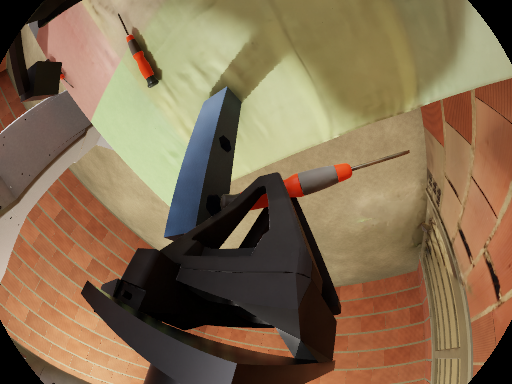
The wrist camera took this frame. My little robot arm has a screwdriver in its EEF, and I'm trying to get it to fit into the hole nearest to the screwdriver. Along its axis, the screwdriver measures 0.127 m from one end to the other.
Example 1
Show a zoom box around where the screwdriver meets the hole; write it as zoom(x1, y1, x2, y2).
zoom(190, 150, 320, 280)
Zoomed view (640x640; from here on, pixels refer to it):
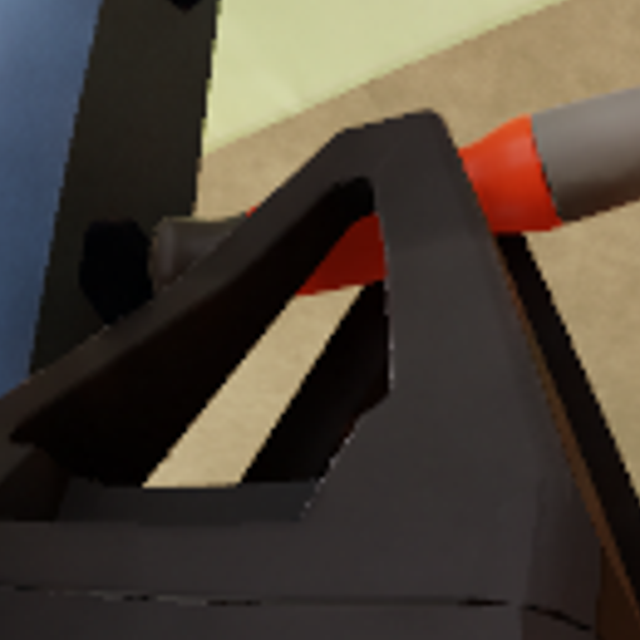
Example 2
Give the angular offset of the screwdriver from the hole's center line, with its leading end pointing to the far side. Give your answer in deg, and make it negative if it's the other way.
-12
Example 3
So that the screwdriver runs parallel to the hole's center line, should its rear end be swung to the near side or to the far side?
Near side
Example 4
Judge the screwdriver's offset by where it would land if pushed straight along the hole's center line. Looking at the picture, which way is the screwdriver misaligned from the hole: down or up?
Down
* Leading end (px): (171,280)
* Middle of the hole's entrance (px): (125,276)
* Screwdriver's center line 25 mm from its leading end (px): (336,232)
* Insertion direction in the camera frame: [-0.83, 0.26, 0.49]
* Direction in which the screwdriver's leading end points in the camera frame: [-0.91, 0.28, 0.31]
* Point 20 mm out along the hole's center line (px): (233,244)
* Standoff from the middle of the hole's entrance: 8.0 mm
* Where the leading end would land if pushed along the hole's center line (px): (130,292)
